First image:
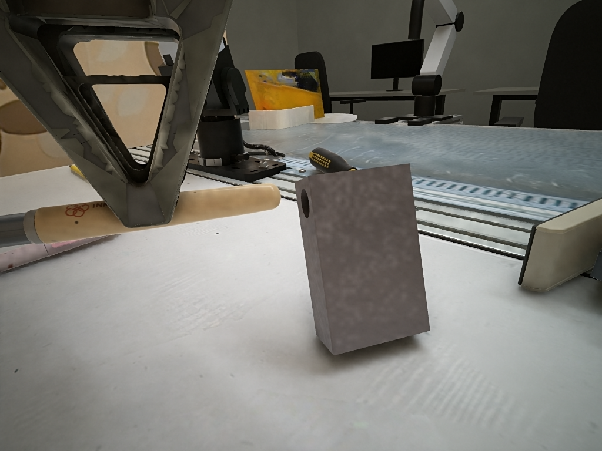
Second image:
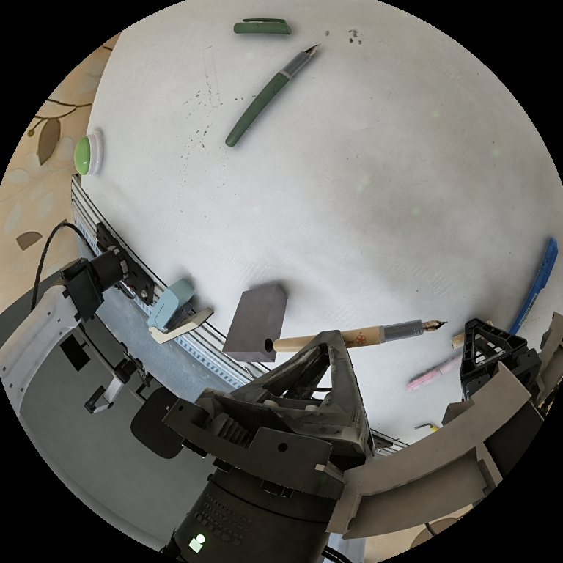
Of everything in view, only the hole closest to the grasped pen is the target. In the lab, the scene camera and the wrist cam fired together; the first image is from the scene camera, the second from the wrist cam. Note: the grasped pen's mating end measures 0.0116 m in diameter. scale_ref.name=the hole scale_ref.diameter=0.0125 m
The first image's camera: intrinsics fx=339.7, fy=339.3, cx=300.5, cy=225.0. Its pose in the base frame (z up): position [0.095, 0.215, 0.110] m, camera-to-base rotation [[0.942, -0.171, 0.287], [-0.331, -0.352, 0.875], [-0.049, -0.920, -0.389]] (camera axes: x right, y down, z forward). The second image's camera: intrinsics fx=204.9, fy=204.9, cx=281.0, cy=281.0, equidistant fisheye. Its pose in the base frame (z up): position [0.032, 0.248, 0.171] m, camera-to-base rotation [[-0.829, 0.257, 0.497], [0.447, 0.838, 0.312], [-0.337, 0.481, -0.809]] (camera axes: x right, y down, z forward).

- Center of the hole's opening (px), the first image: x=305, y=203
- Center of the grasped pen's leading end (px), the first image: x=280, y=195
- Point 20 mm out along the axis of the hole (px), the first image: x=258, y=210
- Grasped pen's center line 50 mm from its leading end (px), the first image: x=142, y=213
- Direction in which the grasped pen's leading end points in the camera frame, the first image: [0.96, -0.15, 0.24]
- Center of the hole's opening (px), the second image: x=268, y=345
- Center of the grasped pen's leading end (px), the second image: x=274, y=345
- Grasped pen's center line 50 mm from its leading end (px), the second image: x=335, y=340
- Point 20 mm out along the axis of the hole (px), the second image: x=289, y=344
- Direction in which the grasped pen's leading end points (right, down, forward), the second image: [-0.85, 0.21, 0.48]
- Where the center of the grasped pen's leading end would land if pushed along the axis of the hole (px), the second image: x=262, y=346
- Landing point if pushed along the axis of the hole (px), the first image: x=308, y=191
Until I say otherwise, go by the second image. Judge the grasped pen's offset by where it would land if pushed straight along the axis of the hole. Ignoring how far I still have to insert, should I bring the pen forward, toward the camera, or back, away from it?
I should bring it back.
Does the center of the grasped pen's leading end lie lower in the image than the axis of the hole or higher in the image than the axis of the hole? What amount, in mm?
Lower, 1 mm
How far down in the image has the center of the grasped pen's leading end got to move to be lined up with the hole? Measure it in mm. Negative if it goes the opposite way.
-1
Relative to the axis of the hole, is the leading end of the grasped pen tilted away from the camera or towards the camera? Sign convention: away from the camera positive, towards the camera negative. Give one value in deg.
+0.5
